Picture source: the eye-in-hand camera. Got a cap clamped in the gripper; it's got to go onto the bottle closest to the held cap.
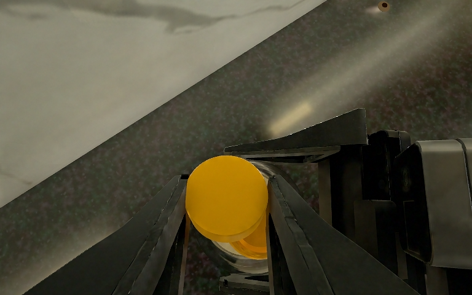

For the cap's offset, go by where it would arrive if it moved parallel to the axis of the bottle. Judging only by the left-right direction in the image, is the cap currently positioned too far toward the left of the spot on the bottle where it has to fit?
Yes

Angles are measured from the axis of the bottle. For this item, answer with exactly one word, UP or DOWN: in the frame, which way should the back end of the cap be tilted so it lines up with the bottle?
DOWN

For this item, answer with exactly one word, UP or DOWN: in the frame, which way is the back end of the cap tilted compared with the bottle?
UP

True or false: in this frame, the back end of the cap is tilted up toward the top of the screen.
True

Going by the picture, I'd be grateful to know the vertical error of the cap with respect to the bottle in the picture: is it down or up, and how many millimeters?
Up, 7.9 mm

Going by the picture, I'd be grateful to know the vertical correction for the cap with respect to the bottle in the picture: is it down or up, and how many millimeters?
Down, 7.9 mm
